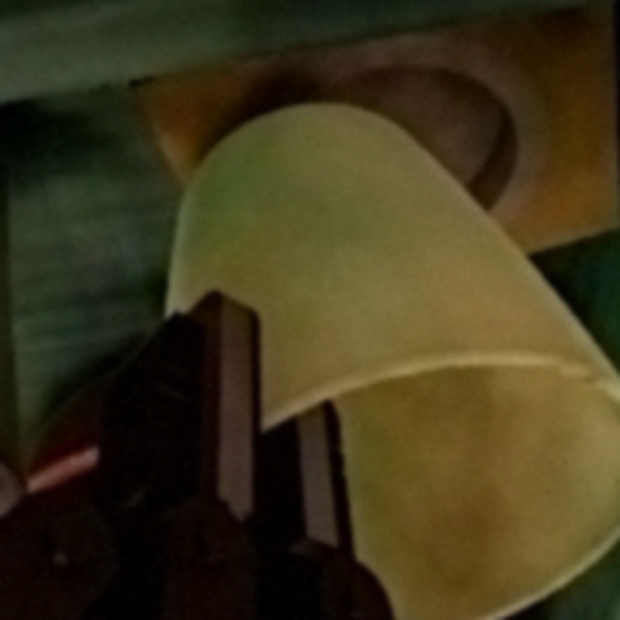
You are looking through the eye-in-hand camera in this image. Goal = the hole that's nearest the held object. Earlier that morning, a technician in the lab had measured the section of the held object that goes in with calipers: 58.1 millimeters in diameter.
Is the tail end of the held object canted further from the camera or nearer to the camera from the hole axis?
nearer

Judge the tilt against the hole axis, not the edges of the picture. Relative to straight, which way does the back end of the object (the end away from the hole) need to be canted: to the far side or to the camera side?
Far side

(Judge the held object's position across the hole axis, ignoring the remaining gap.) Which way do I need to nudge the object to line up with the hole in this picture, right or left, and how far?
Right, 18.1 mm

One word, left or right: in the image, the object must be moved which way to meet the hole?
right

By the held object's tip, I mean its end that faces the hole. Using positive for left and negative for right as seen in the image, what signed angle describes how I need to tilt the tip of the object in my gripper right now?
-4°

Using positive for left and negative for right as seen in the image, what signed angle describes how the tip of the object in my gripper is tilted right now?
4°

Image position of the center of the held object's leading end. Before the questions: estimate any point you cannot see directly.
(302, 205)

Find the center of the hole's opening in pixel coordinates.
(383, 177)

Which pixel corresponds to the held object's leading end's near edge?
(272, 107)

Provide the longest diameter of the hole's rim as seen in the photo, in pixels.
277 px

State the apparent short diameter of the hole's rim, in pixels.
194 px

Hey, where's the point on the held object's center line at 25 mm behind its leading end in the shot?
(329, 284)

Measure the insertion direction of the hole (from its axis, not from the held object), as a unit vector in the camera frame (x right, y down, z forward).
[-0.12, -0.75, 0.65]

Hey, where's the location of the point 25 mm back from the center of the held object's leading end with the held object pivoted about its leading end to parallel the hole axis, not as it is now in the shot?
(322, 293)

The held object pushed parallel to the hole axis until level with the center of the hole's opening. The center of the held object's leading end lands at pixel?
(299, 190)

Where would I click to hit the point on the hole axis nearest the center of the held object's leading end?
(387, 191)
